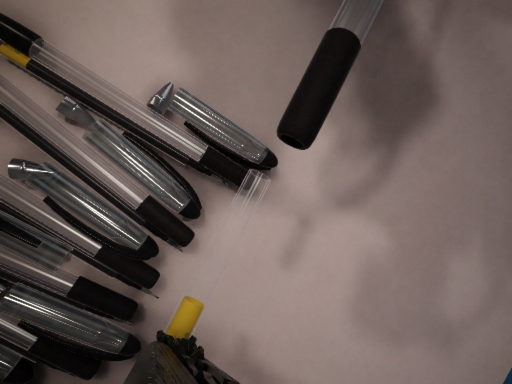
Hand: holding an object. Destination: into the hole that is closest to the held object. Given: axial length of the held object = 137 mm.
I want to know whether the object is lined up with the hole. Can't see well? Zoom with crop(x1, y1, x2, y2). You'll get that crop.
crop(160, 80, 370, 290)
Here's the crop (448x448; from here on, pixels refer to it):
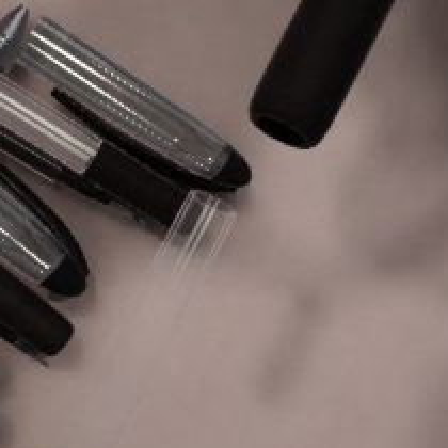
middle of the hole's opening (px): (281, 130)
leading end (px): (213, 202)
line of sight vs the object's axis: 77°
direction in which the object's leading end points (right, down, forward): [0.45, -0.88, 0.18]
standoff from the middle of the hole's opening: 10.9 mm
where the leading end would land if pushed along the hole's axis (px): (258, 114)
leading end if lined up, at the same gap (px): (237, 217)
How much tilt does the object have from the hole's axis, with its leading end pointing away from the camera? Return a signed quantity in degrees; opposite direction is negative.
8
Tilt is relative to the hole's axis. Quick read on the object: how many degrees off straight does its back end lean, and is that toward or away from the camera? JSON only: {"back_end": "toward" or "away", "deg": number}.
{"back_end": "toward", "deg": 8}
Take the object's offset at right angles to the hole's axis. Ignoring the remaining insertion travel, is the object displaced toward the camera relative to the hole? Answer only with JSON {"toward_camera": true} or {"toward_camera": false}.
{"toward_camera": true}
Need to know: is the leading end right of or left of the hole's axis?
left
